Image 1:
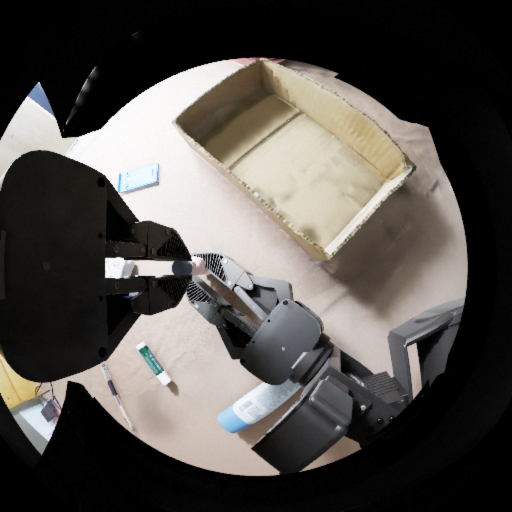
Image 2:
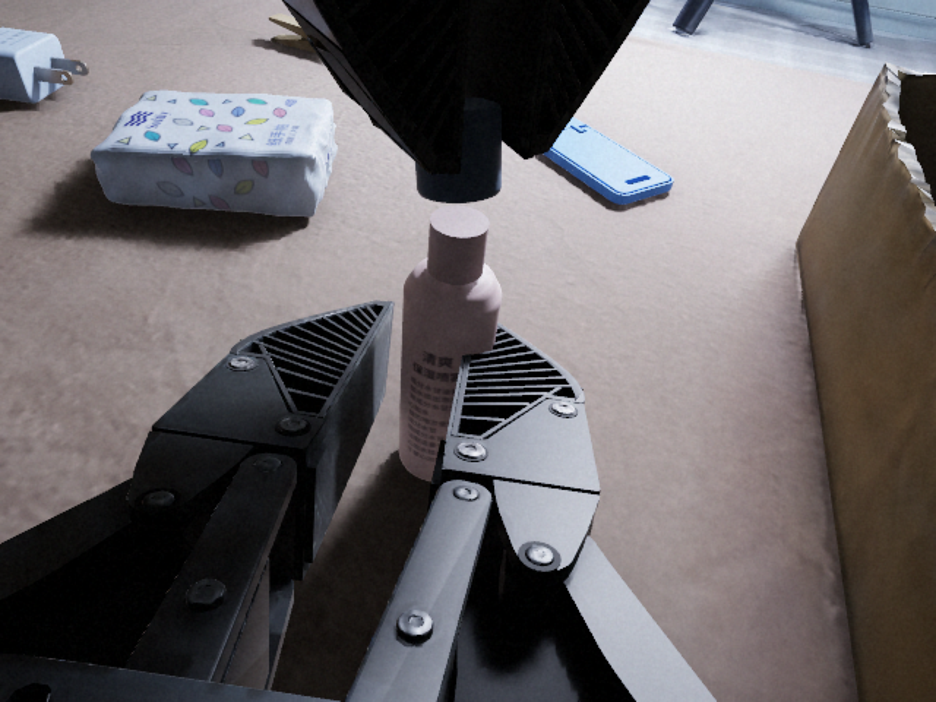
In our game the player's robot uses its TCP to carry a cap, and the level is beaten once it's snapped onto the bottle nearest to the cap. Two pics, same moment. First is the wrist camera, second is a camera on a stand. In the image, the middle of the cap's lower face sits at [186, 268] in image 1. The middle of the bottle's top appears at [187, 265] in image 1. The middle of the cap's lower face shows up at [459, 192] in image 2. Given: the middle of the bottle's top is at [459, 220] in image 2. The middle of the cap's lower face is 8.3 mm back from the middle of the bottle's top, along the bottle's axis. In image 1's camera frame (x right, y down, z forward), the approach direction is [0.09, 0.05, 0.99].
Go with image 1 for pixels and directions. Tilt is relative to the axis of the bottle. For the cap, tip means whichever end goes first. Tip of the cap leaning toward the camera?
Yes

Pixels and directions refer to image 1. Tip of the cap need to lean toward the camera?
No

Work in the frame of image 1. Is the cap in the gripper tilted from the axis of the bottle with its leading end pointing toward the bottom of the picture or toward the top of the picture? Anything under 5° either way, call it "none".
none

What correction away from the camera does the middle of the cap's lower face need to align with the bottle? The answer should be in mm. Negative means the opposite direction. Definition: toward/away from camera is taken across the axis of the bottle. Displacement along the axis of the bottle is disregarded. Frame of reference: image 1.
3.2

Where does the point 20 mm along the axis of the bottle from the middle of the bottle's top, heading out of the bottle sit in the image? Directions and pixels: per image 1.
[178, 265]

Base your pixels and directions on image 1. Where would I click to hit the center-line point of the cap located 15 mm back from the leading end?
[177, 268]

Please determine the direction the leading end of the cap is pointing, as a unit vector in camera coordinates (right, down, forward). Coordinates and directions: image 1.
[0.33, 0.05, 0.94]

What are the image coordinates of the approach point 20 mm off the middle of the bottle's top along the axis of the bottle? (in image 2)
[469, 119]

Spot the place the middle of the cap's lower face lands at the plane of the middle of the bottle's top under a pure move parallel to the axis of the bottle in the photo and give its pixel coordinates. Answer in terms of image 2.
[455, 231]

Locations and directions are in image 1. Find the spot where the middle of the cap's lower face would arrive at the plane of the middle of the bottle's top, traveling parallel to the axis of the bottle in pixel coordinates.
[190, 268]

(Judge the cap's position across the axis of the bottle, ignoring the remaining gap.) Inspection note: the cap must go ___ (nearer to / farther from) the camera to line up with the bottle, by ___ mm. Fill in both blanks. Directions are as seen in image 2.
Farther from, 3.9 mm

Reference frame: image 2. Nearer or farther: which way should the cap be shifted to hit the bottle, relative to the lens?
Farther

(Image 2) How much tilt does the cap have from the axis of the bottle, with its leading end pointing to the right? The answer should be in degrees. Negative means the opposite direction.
7

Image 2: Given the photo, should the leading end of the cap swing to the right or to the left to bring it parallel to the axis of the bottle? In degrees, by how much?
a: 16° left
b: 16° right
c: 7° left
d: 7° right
c
